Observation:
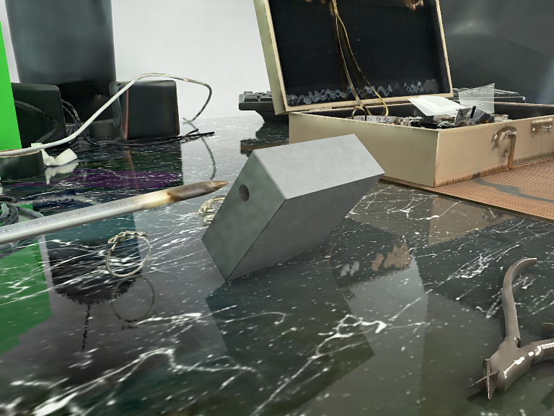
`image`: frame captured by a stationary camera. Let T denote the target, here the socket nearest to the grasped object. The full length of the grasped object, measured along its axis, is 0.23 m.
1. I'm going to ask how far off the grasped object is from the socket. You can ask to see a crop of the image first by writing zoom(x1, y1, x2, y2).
zoom(120, 110, 250, 240)
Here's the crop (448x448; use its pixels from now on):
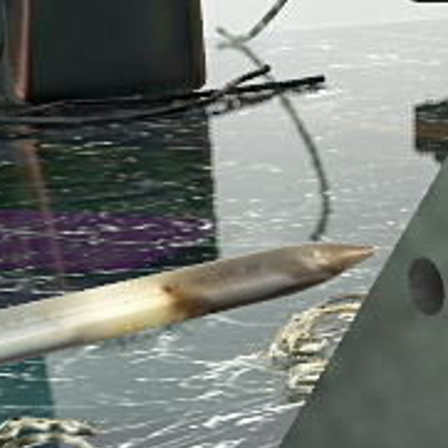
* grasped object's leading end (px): x=371, y=250
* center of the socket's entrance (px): x=426, y=286
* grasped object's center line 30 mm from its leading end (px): x=90, y=313
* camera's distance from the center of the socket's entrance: 16.9 cm
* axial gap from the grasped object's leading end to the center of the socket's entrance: 5 mm
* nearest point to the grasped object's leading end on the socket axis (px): x=386, y=295
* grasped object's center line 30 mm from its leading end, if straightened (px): x=111, y=305
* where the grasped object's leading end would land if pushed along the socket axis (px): x=411, y=242

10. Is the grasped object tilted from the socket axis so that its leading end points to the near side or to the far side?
near side

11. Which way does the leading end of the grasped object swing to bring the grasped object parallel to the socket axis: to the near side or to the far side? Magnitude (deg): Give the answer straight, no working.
far side, 12 degrees

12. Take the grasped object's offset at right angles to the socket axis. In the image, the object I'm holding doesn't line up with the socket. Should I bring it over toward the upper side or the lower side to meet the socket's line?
lower

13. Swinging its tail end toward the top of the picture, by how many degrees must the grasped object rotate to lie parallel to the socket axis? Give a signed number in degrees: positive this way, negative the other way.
0
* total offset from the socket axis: 5 mm
